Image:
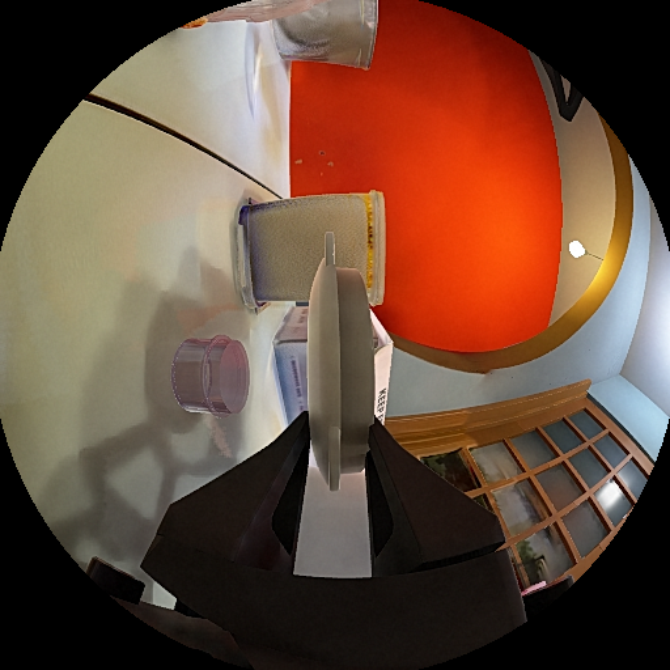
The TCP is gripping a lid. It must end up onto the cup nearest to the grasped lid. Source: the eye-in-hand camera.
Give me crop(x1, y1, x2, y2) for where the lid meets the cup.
crop(110, 210, 420, 520)
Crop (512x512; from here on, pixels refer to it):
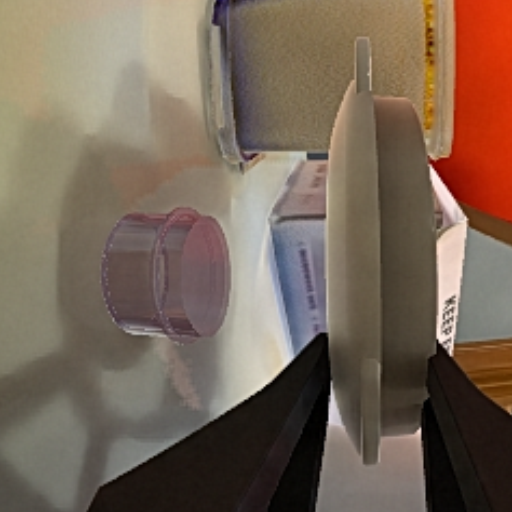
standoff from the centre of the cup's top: 39 mm
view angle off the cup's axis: 65.7 degrees
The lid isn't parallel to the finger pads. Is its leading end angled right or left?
left
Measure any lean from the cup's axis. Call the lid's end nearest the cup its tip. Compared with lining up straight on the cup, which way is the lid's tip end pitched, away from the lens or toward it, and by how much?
Toward the lens, 3.3°
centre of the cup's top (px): (209, 276)
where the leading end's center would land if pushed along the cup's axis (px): (237, 267)
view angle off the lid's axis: 87.2 degrees
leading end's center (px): (334, 267)
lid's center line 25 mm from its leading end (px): (401, 266)
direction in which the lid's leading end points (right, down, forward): [-1.00, 0.01, -0.05]
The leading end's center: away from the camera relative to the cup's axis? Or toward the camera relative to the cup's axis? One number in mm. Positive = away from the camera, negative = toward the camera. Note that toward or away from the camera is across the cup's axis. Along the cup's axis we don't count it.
27
